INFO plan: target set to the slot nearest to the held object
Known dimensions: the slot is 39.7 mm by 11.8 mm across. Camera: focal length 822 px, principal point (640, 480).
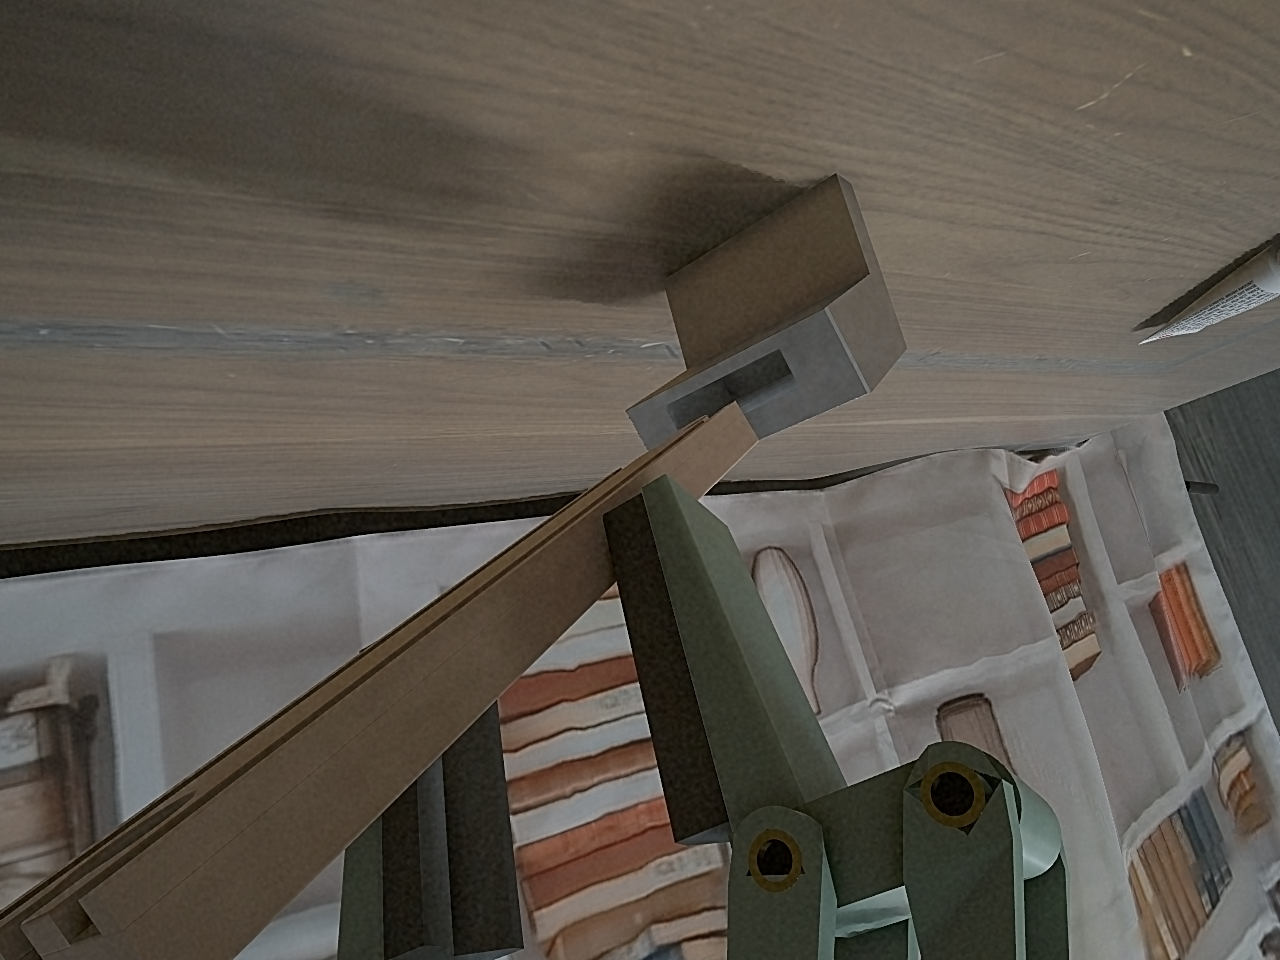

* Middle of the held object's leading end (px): (705, 438)
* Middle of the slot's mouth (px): (728, 397)
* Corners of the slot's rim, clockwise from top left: (664, 406), (779, 348), (800, 388), (683, 441)
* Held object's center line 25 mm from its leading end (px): (669, 468)
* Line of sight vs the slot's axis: 29°
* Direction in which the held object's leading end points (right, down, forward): [0.41, -0.32, 0.86]
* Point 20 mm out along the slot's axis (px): (699, 421)
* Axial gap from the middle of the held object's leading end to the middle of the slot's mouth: 20.0 mm
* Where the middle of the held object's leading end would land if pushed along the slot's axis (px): (734, 413)
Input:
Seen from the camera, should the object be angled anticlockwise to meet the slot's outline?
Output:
No
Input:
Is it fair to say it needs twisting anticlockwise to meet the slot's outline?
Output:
No
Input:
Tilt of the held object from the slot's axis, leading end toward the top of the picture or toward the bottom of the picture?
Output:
Down
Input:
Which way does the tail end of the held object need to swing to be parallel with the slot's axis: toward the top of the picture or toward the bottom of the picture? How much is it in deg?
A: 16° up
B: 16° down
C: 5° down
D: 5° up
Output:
C
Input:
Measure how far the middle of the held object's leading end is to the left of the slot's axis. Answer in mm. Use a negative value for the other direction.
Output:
-2.1
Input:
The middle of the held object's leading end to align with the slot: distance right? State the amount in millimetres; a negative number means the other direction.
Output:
-2.1
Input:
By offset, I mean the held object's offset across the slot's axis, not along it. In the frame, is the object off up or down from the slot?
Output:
down
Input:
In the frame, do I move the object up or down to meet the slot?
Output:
up
